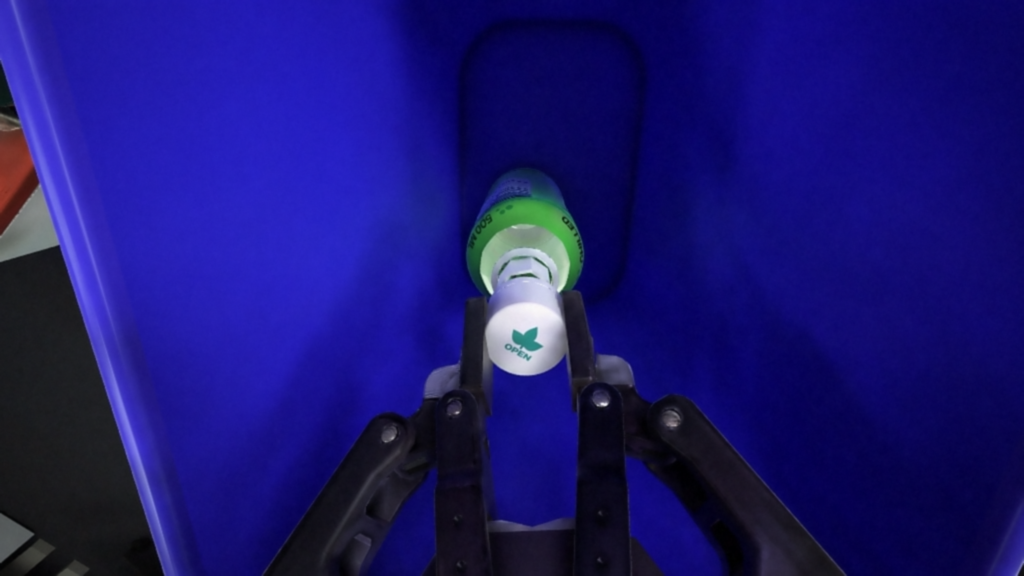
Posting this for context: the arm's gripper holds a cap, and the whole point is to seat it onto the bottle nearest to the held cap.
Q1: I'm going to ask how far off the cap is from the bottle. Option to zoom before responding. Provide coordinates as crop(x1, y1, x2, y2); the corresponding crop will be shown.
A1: crop(420, 220, 580, 380)
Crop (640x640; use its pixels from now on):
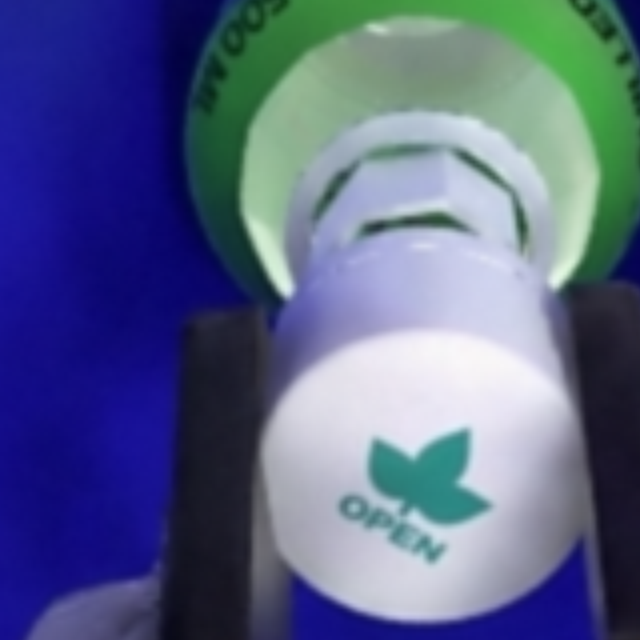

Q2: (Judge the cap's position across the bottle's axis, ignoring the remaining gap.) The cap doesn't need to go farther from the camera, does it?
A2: Yes, it does.

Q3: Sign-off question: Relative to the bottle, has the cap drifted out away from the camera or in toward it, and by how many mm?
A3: In toward the camera, 2 mm

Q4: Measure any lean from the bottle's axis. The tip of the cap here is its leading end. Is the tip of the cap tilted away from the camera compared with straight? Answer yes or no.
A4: no

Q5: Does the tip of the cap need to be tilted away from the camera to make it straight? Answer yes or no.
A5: yes

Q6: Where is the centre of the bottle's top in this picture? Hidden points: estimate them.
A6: (419,303)

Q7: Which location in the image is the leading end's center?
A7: (423,367)

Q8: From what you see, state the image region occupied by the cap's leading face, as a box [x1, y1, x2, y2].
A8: [270, 225, 578, 497]

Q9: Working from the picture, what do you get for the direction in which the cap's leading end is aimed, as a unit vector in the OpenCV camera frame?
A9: [0.03, -0.43, 0.90]

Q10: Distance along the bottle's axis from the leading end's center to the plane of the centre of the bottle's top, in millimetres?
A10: 20 mm

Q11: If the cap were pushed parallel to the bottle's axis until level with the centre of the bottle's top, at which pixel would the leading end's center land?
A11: (422,287)
